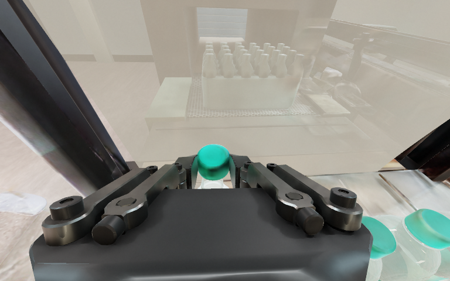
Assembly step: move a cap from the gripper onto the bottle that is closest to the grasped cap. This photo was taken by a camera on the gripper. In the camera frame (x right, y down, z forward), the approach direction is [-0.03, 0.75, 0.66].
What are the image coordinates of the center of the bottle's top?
[212, 182]
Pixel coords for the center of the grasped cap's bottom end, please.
[213, 167]
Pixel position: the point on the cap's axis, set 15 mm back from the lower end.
[213, 156]
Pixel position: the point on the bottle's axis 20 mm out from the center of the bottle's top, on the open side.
[211, 171]
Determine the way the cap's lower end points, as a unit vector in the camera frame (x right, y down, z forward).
[-0.04, 0.73, 0.68]
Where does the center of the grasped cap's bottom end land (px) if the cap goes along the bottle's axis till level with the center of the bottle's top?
[214, 184]
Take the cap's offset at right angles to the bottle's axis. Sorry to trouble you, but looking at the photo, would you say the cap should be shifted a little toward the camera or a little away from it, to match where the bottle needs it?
away
